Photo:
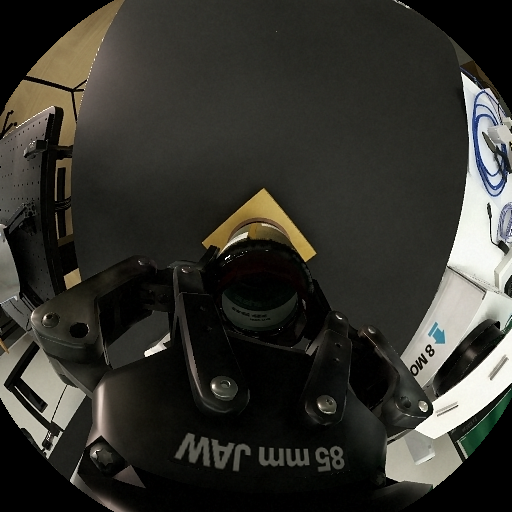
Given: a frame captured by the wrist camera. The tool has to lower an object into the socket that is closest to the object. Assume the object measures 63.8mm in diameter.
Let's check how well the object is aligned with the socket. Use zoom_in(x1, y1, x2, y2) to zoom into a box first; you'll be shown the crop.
zoom_in(160, 180, 350, 370)
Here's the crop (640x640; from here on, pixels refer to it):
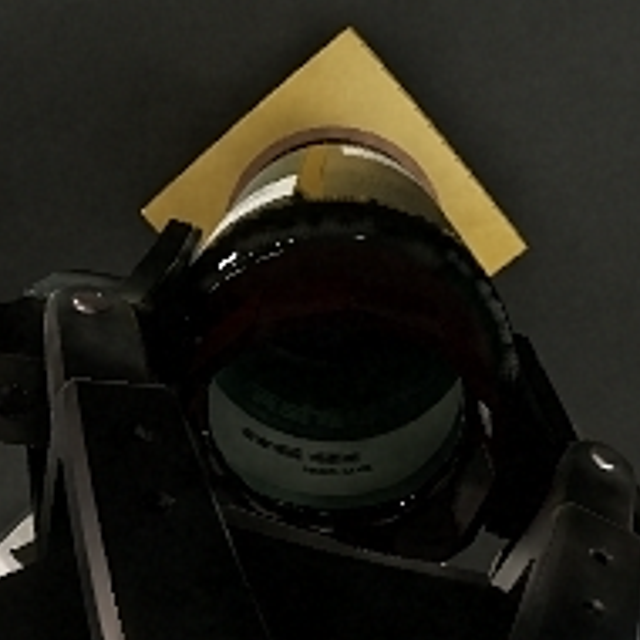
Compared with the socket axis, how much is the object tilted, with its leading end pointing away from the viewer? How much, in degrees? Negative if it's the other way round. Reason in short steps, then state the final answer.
If it were straight, the object would be seen about 19° from end-on
It's seen about 15° from end-on
Its tail end leans 19 - 15 = 4° toward the viewer, so its leading end points away from the viewer
=> 4
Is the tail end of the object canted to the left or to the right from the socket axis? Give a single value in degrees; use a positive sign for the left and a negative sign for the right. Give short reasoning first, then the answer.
Leading end at (335, 251)
50 mm back along its center line: (335, 311)
If it were straight, that would be at (328, 325)
The difference has a component of 5.5 px to the right
At about 4.49 px/mm, that's 5.5 / 4.49 = 1.2 mm
Its tail end leans asin(1.2 / 50) = 1° that way, so its leading end points to the left
=> -1
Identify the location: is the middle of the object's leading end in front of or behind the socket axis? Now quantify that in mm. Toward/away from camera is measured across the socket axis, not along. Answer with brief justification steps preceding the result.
Leading end at (335, 251), socket at (333, 236)
Gap along the axis ≈ 31.8 mm
Pushed straight in, it lands at (338, 219)
Its miss has a component of 16.4 px toward the viewer
Scale that way ≈ 2.83 px/mm
Offset = 16.4 / 2.83 = 5.8 mm
=> 5.8 mm in front
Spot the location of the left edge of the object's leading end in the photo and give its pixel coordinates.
(232, 242)
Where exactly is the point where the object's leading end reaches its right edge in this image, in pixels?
(437, 260)
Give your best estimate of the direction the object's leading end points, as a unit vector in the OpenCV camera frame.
[0.02, -0.27, 0.96]
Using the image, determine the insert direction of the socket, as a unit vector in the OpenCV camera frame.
[0.05, -0.34, 0.94]
